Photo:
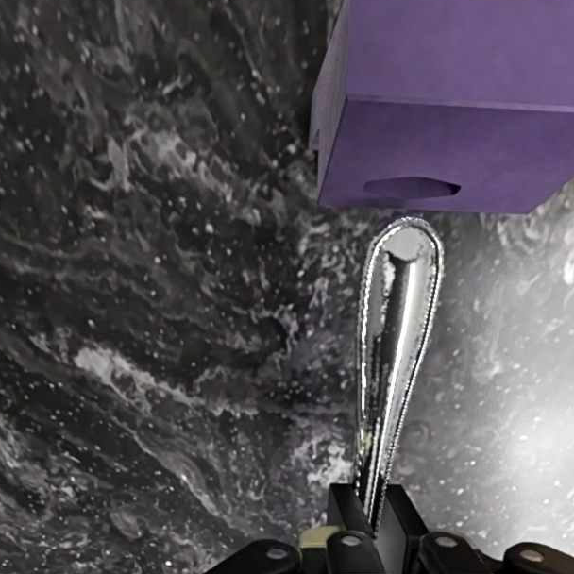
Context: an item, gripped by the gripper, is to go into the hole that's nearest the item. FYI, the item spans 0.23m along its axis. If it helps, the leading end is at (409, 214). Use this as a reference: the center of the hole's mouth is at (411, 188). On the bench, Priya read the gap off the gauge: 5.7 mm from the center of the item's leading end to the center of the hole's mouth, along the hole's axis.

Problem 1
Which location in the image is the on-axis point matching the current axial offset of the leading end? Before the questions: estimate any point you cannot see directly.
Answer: (410, 214)

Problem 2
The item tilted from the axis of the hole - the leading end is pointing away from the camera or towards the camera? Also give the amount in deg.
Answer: Towards, 26°

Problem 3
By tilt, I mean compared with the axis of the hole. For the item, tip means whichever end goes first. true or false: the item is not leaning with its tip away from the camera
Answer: true

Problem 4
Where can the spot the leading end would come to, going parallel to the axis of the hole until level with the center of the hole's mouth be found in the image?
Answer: (411, 188)

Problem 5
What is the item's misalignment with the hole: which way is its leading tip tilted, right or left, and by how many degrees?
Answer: Right, 5 degrees

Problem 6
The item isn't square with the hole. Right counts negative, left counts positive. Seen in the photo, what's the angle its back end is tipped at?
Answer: 5°

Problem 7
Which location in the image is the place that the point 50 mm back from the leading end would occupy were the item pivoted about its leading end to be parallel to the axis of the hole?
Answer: (397, 432)

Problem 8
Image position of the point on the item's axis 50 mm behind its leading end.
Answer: (381, 415)
